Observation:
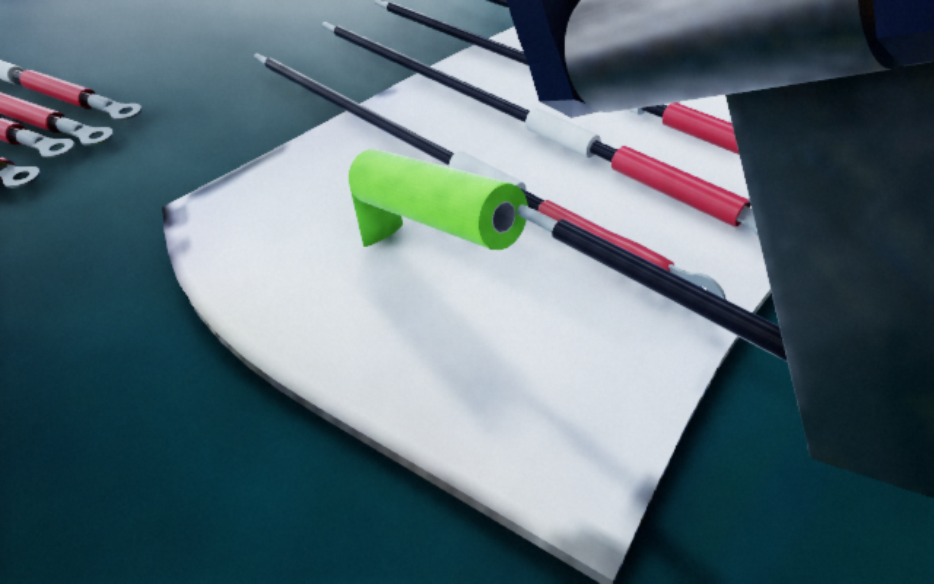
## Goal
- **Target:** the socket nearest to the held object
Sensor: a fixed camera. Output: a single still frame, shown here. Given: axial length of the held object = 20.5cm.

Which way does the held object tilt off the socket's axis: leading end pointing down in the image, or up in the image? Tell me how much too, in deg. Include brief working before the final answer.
Leading end at [521, 209]
50 mm back along its center line: [760, 331]
If it were straight, that would be at [770, 282]
The difference has a component of 51.0 px down in the image
At about 6.89 px/mm, that's 51.0 / 6.89 = 7.4 mm
Its tail end leans asin(7.4 / 50) = 9° that way, so its leading end points up in the image
=> up, 9 deg
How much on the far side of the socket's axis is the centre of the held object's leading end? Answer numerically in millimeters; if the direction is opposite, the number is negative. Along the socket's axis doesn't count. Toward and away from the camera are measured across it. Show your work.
Leading end at [521, 209], socket at [504, 217]
Gap along the axis ≈ 0.5 mm
Pushed straight in, it lands at [519, 209]
Its miss has a component of 12.1 px away from the camera
Scale that way ≈ 3.45 px/mm
Offset = 12.1 / 3.45 = 3.5 mm
=> 3.5
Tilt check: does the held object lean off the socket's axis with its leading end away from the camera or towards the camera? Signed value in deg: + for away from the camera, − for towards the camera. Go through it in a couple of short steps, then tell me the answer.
If it were straight, the held object would be seen about 48° from end-on
It's seen about 54° from end-on
Its tail end leans 54 - 48 = 6° away from the camera, so its leading end points towards the camera
=> -6
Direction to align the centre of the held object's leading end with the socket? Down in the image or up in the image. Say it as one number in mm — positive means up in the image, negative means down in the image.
-2.4
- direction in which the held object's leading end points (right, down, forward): [-0.67, -0.45, 0.59]
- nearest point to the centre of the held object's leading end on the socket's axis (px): [505, 218]
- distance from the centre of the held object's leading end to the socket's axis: 4.3 mm
